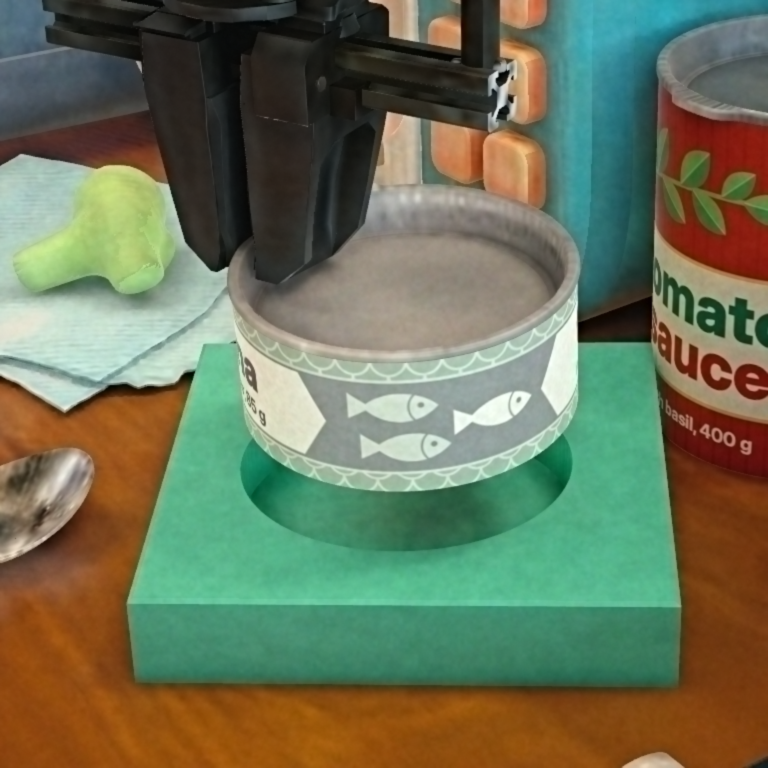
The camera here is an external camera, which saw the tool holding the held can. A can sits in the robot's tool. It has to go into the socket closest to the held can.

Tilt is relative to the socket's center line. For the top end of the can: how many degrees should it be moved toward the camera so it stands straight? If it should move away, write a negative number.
-4°

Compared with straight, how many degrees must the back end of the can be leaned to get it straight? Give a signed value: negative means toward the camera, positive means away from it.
+4°

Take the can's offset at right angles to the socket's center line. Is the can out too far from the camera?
No

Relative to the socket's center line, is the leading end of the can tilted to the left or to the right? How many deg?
right, 1°
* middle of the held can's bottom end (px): [410, 396]
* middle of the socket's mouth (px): [405, 460]
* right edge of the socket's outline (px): [572, 455]
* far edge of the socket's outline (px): [403, 381]
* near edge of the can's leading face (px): [414, 493]
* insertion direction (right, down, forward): [0.03, 0.88, 0.48]
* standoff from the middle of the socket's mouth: 18 mm
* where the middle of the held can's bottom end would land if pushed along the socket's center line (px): [412, 475]
